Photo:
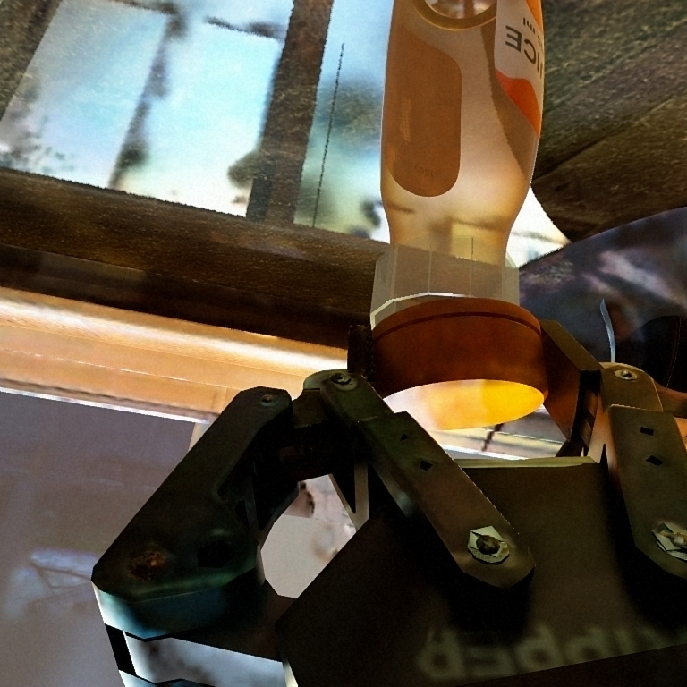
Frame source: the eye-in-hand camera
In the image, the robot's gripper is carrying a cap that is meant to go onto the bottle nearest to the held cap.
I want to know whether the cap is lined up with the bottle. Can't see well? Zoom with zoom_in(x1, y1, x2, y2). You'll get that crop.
zoom_in(310, 250, 630, 570)
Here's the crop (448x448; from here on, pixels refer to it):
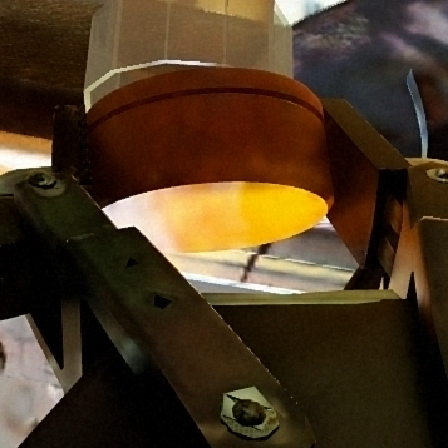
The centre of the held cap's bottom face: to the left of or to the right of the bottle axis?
right
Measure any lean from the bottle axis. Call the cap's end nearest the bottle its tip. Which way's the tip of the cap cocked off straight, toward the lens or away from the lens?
Away
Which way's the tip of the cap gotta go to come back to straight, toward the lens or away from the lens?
Toward
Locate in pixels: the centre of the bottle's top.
[184, 110]
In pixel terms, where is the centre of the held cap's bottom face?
[196, 123]
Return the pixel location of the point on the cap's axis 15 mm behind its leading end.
[202, 184]
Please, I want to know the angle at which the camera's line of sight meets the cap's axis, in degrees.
64.3
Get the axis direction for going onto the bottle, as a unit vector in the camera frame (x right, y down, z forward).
[0.12, -0.92, 0.38]
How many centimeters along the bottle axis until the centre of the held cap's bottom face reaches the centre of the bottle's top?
0.38 cm
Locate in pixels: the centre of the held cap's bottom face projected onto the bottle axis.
[183, 124]
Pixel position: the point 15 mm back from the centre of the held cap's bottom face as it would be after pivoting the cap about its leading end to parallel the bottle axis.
[193, 185]
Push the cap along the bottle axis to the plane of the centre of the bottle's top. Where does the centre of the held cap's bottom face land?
[197, 109]
